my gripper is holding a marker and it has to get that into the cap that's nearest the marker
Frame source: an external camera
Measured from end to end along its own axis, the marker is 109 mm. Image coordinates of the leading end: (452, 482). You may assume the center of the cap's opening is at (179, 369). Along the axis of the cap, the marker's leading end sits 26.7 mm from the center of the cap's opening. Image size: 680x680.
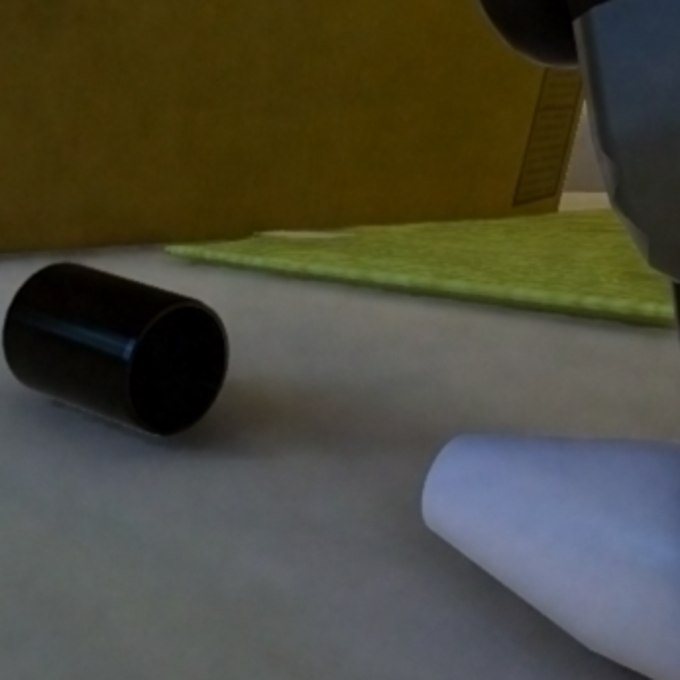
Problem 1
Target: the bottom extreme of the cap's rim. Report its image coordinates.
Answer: (156, 429)
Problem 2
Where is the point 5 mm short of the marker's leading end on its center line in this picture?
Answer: (535, 511)
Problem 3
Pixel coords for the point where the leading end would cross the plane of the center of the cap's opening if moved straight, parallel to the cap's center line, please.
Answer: (182, 384)
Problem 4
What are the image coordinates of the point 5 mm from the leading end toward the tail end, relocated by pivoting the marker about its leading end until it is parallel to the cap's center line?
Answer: (535, 513)
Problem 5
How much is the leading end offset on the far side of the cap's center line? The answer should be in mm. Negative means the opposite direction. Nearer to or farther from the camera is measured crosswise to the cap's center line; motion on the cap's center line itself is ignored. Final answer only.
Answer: 1.4
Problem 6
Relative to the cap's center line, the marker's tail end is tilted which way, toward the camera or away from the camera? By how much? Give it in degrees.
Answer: toward, 0.4 deg
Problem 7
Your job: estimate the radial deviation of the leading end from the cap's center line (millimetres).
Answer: 2.0 mm
